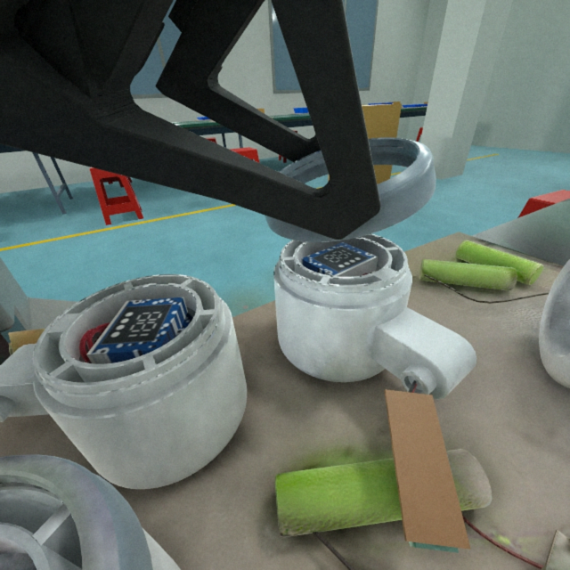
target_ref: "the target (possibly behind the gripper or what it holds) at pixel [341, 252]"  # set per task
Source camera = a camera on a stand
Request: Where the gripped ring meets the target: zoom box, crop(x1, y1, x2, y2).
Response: crop(250, 110, 490, 350)
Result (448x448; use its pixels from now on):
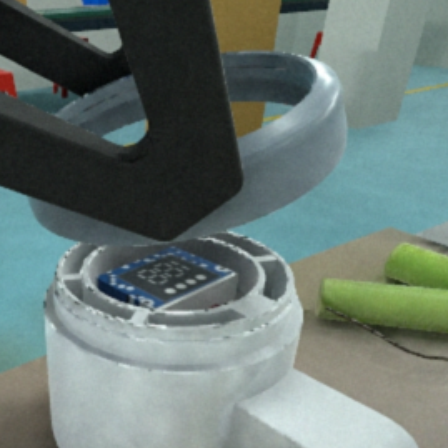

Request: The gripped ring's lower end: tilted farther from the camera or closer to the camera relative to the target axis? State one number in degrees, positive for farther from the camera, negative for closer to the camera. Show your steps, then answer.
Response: Lower end at (174, 161)
10 mm back along its center line: (166, 111)
If it were straight, that would be at (178, 107)
The difference has a component of 1.6 px closer to the camera
At about 1.06 px/mm, that's 1.6 / 1.06 = 1.5 mm
Its upper end leans asin(1.5 / 10) = 9° that way, so its lower end points farther from the camera
Answer: 9

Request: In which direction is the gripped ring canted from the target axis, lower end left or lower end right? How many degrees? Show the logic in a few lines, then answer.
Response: Lower end at (174, 161)
10 mm back along its center line: (166, 111)
If it were straight, that would be at (178, 107)
The difference has a component of 11.5 px left
At about 5.44 px/mm, that's 11.5 / 5.44 = 2.1 mm
Its upper end leans asin(2.1 / 10) = 12° that way, so its lower end points right
Answer: 12 degrees right

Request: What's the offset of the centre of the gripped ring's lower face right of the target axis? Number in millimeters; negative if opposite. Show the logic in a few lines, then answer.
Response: Lower end at (174, 161), target at (170, 265)
Gap along the axis ≈ 23.1 mm
Pushed straight on, it lands at (167, 266)
Its miss has a component of 2.8 px left
Scale that way ≈ 4.57 px/mm
Offset = 2.8 / 4.57 = 0.6 mm
Answer: -0.6
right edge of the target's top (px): (293, 271)
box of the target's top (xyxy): [55, 222, 293, 328]
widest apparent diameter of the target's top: 238 px
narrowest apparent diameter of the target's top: 106 px
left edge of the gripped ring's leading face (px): (35, 188)
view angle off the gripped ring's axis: 66 degrees
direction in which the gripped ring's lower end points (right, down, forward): [0.28, 0.74, 0.61]
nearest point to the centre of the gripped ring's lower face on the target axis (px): (177, 161)
